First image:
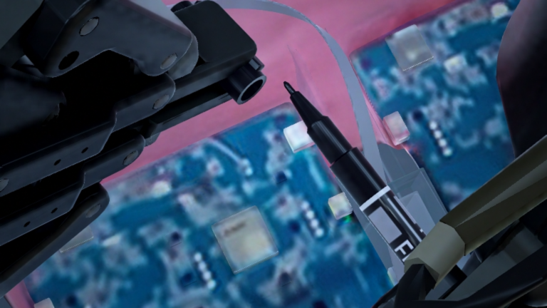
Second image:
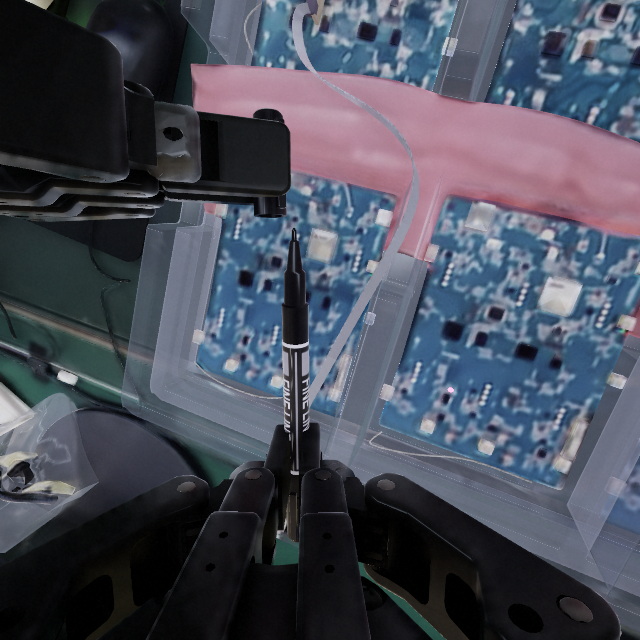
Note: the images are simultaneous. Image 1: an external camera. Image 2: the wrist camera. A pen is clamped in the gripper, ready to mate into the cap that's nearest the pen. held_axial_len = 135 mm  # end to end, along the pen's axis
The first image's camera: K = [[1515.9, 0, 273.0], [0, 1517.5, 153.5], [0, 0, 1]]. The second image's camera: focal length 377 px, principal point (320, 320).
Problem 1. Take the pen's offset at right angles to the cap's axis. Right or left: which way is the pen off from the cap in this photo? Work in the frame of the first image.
It's off to the right.
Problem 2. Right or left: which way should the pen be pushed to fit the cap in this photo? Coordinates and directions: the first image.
It should be pushed to the left.
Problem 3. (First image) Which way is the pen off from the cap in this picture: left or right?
right
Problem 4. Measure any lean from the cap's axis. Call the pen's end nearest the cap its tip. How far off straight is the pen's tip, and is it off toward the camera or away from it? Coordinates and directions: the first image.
10°, toward the camera
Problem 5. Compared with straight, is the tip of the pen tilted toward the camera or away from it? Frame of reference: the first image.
The tip is tilted 10° toward the camera.
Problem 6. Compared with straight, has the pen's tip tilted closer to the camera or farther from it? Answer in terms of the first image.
Closer to the camera.
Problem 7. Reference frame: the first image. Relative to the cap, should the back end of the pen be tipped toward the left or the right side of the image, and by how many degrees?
Toward the right side, 6 degrees
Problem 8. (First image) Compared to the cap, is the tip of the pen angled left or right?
Right.
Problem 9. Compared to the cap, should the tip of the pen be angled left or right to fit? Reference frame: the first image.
Left.
